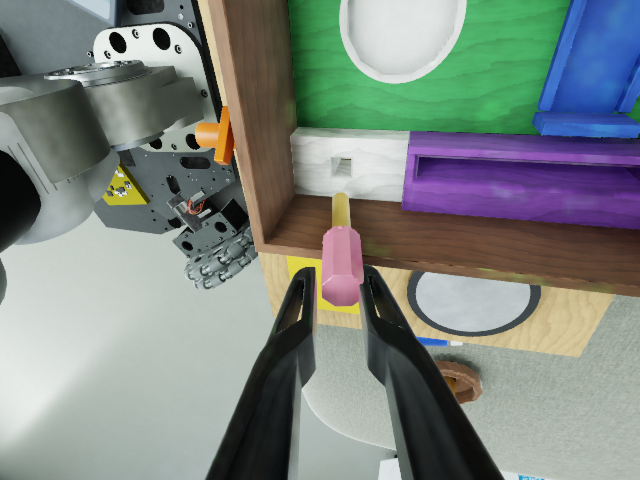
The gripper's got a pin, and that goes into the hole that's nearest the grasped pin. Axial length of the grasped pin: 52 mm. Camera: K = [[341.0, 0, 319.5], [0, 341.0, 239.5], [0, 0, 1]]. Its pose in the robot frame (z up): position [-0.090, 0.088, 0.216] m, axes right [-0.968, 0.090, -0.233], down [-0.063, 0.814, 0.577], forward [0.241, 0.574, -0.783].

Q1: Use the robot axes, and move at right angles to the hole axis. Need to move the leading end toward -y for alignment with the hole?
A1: yes
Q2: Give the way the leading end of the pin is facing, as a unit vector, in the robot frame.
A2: [0.20, 0.00, -0.98]
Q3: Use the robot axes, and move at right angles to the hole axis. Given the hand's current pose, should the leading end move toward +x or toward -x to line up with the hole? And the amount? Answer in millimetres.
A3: +x, 0.7 mm
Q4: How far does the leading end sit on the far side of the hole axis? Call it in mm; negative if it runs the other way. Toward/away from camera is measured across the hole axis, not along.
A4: +6.5
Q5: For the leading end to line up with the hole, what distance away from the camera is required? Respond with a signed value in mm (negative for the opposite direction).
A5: -6.5
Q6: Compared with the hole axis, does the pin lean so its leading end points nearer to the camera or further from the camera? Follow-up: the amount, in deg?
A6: further, 5°
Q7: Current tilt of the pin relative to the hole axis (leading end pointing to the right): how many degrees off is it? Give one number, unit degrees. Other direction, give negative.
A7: -10
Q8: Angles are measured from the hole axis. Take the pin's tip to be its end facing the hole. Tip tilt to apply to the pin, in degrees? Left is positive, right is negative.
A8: -10°
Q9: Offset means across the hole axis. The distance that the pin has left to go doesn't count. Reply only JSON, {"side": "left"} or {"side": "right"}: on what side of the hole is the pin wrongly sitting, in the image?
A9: {"side": "right"}
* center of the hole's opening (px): (341, 168)
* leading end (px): (340, 196)
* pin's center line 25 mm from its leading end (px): (341, 232)
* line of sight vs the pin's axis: 28°
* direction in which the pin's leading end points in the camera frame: [0.04, -0.58, 0.82]
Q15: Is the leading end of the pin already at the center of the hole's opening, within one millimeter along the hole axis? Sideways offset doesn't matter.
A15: no
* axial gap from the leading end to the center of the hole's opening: 8.7 mm
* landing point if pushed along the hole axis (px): (344, 185)
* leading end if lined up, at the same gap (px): (337, 178)
